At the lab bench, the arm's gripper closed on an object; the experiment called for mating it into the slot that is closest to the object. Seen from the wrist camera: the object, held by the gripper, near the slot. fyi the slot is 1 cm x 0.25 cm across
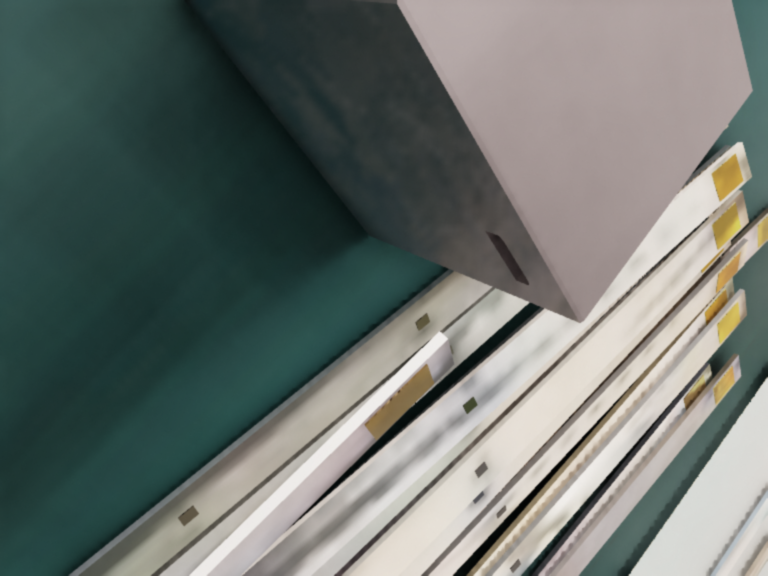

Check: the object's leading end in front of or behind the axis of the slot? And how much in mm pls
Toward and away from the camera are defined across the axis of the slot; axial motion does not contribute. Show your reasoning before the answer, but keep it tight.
Leading end at (447, 348), slot at (508, 259)
Gap along the axis ≈ 13.9 mm
Pushed straight in, it lands at (517, 258)
Its miss has a component of 6.0 px toward the viewer
Scale that way ≈ 2.87 px/mm
Offset = 6.0 / 2.87 = 2.1 mm
So: 2.1 mm in front
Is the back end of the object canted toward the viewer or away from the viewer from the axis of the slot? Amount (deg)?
2° away
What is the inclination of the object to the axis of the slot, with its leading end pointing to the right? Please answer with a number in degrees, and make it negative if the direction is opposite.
8
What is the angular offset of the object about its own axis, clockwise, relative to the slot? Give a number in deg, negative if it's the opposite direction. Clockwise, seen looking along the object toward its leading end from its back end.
26
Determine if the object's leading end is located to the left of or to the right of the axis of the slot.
Right
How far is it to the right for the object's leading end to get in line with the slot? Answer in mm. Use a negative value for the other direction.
-0.7
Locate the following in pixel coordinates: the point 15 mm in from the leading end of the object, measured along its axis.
(353, 440)
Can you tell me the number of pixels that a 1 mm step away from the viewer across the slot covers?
2.8
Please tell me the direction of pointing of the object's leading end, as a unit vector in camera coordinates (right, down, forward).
[0.72, -0.68, 0.17]
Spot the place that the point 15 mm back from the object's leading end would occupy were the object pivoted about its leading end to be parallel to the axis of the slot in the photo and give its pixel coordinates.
(366, 452)
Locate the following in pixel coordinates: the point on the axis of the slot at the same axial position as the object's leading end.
(440, 347)
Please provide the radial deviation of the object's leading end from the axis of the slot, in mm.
2.2
